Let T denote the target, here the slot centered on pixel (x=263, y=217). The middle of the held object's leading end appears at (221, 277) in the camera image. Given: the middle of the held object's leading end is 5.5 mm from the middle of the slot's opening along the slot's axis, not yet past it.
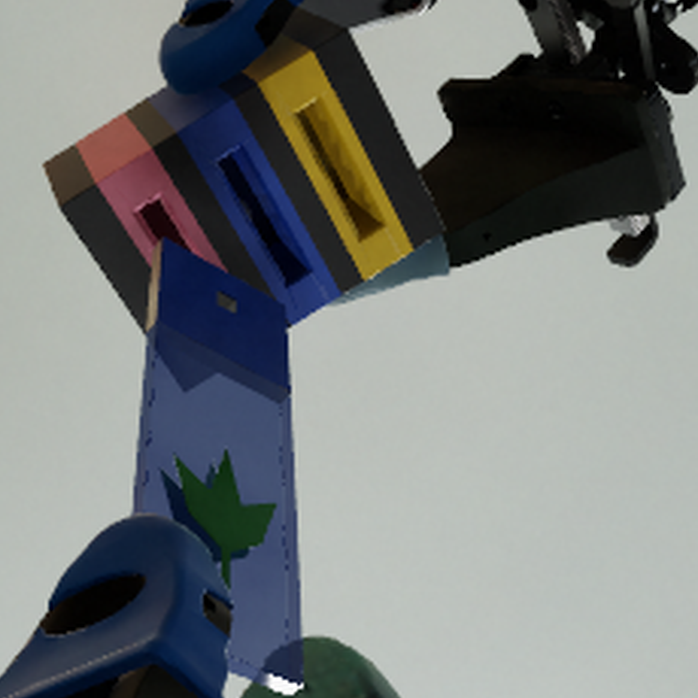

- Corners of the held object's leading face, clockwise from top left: (163, 235), (287, 305), (275, 317), (152, 248)
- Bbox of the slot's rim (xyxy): [216, 152, 308, 279]
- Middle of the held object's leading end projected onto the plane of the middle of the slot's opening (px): (213, 265)
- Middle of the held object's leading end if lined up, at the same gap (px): (273, 228)
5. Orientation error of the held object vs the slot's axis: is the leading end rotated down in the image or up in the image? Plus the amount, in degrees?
16° up
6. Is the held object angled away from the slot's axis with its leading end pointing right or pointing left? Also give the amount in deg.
14° right
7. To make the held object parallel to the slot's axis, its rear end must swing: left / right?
Right
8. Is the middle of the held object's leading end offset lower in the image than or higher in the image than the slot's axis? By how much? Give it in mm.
8 mm lower
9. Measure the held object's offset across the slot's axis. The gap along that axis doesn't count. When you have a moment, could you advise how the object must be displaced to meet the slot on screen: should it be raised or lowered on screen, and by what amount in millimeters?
Raised, 8 mm
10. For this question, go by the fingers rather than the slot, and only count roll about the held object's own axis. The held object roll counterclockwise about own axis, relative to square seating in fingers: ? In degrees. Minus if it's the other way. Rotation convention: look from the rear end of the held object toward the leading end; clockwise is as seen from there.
14
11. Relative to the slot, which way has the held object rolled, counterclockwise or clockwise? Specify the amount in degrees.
28° counterclockwise
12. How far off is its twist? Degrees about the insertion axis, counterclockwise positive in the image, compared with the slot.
+28
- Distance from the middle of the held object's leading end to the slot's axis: 12 mm
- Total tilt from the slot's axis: 21°
